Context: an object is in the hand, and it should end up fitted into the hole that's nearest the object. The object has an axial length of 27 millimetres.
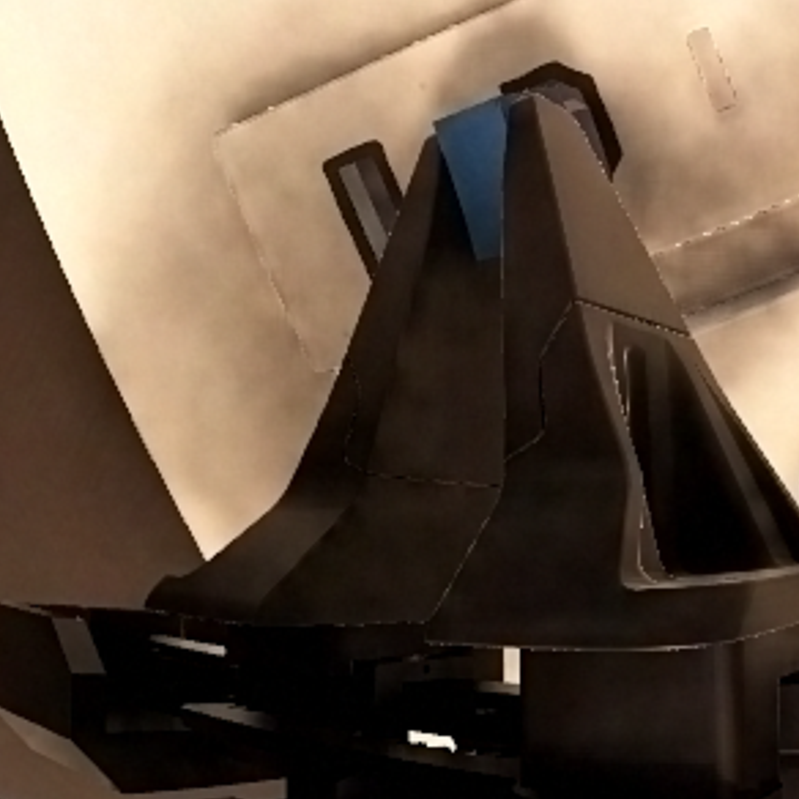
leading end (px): [581, 151]
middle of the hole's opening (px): [565, 131]
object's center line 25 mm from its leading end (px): [494, 178]
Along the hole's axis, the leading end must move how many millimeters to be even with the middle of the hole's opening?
Unclear from nearly end-on: probably 4 to 21 mm. A side view would help.
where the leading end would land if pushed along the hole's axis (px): [584, 142]
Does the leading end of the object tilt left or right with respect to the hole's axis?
right
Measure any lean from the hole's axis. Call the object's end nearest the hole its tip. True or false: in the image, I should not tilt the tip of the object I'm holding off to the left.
False
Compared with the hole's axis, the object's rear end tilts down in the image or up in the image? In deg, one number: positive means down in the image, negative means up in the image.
+2
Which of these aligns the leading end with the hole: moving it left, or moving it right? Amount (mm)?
left, 3.3 mm
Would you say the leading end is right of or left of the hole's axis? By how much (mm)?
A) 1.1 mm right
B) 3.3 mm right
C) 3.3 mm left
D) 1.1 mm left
B
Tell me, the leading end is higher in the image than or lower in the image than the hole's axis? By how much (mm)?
lower, 1.8 mm
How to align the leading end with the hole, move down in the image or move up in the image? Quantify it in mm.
up, 1.8 mm
